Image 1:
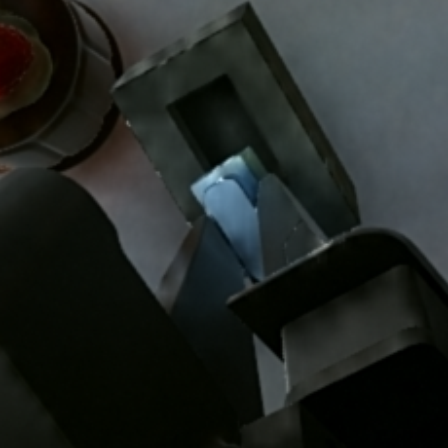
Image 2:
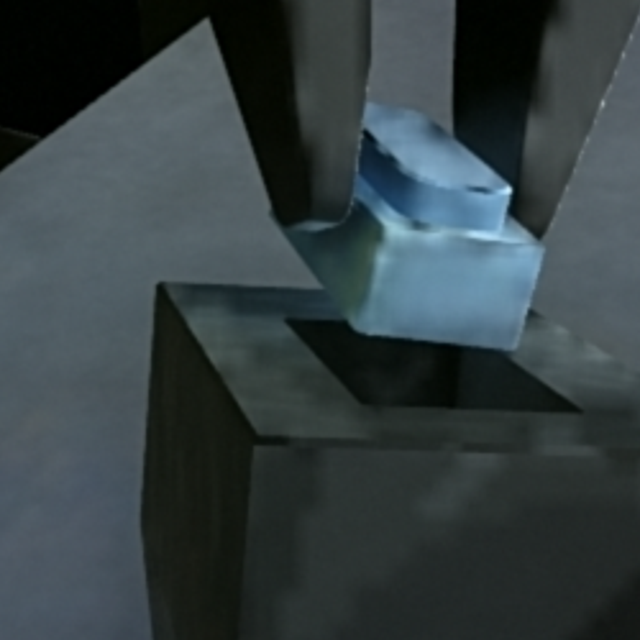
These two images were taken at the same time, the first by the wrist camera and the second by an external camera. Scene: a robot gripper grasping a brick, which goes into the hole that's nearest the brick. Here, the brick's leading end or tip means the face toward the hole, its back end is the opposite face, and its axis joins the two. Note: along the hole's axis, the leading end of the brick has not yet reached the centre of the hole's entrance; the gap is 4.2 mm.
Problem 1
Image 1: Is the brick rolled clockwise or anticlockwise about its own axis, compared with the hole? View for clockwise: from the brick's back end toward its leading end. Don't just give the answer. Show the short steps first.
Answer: Across its leading end, its midline runs from (225, 161) to (293, 265)
Matched to the hole, that would run from (230, 158) to (287, 268)
So it's rolled about 6° anticlockwise
Answer: Anticlockwise

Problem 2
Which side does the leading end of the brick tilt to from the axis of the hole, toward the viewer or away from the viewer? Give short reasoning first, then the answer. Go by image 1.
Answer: Leading end at (259, 213)
10 mm back along its center line: (249, 224)
If it were straight, that would be at (257, 229)
The difference has a component of 2.8 px toward the viewer
At about 3.74 px/mm, that's 2.8 / 3.74 = 0.7 mm
Its back end leans asin(0.7 / 10) = 4° that way, so its leading end points away from the viewer
Answer: Away

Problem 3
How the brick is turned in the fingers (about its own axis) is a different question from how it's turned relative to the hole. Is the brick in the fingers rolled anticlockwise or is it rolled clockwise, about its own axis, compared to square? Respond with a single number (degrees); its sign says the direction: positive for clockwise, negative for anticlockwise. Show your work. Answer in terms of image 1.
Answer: Across its leading end, its midline runs from (225, 161) to (293, 265)
Square in the fingers, that would run from (225, 161) to (293, 265)
So it's rolled about 0°
Answer: 0

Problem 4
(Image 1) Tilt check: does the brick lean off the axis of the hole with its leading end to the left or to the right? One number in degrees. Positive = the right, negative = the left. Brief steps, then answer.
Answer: Leading end at (259, 213)
10 mm back along its center line: (249, 224)
If it were straight, that would be at (257, 229)
The difference has a component of 8.5 px to the left
At about 4.12 px/mm, that's 8.5 / 4.12 = 2.1 mm
Its back end leans asin(2.1 / 10) = 12° that way, so its leading end points to the right
Answer: 12

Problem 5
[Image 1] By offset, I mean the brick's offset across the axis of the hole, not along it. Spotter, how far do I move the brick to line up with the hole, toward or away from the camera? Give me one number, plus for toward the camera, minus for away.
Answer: +15.1 mm

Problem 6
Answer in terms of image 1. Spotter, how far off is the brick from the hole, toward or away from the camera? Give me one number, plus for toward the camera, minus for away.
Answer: -15.1 mm
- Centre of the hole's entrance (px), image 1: (228, 145)
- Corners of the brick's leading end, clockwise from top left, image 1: (200, 177), (250, 145), (319, 251), (267, 279)
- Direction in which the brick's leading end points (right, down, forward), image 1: [0.35, -0.15, 0.92]
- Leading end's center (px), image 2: (383, 277)
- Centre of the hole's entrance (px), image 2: (418, 360)
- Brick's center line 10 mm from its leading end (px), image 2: (409, 182)
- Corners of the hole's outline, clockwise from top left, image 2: (281, 317), (462, 325), (588, 413), (362, 405)
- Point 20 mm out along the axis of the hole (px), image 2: (441, 134)
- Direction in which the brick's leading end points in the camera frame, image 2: [-0.20, 0.91, 0.37]
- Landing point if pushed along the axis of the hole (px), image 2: (379, 319)
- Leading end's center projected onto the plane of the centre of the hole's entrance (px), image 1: (259, 206)
